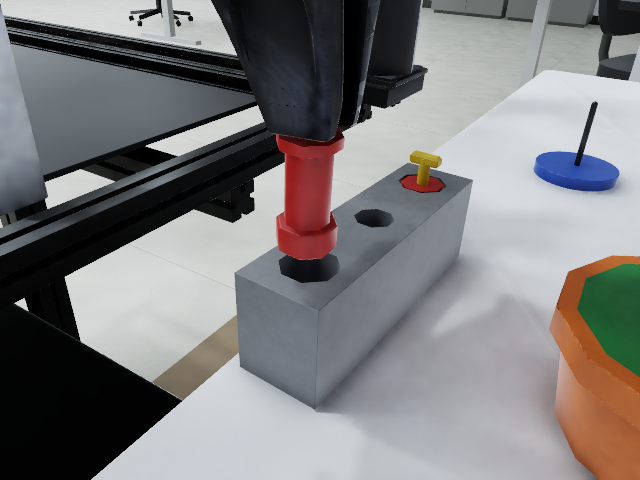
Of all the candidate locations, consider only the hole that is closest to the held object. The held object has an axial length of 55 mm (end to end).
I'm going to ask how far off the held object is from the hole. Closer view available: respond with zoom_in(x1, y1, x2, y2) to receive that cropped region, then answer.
zoom_in(210, 70, 450, 310)
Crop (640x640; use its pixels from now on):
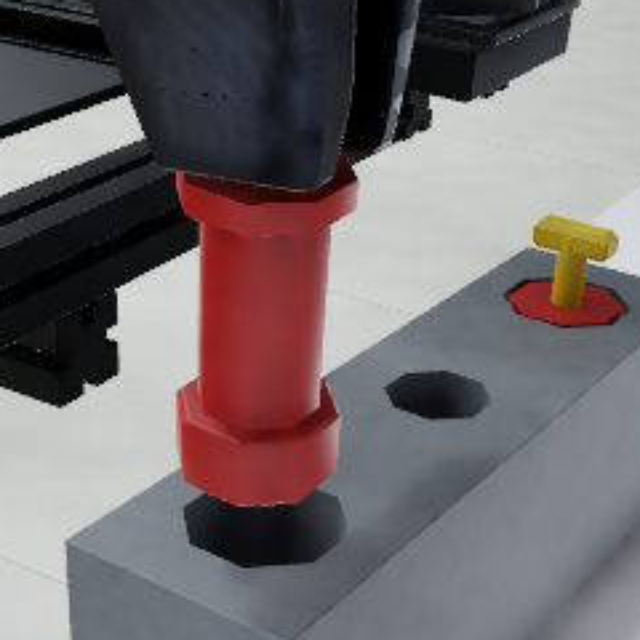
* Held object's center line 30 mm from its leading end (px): (263, 248)
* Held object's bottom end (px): (255, 464)
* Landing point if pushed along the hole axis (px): (253, 547)

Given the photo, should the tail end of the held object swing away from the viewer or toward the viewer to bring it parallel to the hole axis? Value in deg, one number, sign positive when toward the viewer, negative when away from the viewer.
-5
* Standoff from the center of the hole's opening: 12.5 mm
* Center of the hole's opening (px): (265, 520)

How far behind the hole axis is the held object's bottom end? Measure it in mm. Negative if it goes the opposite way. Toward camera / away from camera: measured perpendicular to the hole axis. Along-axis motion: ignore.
-6.5
